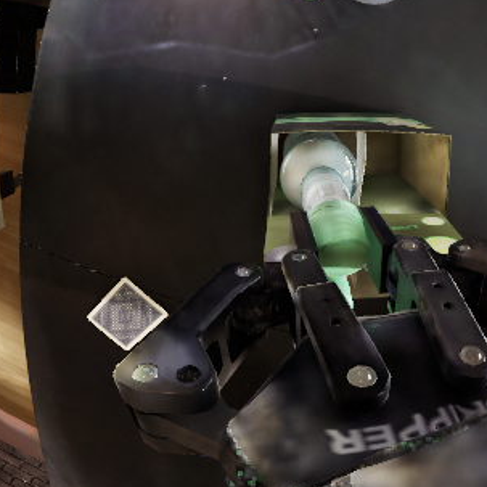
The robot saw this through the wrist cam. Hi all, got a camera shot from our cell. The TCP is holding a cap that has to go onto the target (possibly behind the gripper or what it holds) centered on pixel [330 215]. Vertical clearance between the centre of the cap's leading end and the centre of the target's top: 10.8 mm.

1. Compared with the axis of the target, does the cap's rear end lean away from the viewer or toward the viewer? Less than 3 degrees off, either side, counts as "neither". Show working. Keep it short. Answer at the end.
If it were straight, the cap would be seen about 23° from end-on
It's seen about 46° from end-on
Its rear end leans 46 - 23 = 23° away from the viewer, so its leading end points toward the viewer
=> Away
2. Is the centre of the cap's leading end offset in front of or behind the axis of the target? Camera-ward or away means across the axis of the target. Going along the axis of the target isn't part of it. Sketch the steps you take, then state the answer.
Leading end at [331, 220], target at [330, 215]
Gap along the axis ≈ 10.8 mm
Pushed straight on, it lands at [329, 211]
Its miss has a component of 3.4 px toward the viewer
Scale that way ≈ 1.99 px/mm
Offset = 3.4 / 1.99 = 1.7 mm
=> In front
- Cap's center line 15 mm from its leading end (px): [338, 245]
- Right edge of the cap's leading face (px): [359, 213]
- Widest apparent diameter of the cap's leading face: 56 px
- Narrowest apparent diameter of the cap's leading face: 39 px
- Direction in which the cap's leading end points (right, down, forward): [-0.07, -0.64, 0.77]
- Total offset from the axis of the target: 1.7 mm
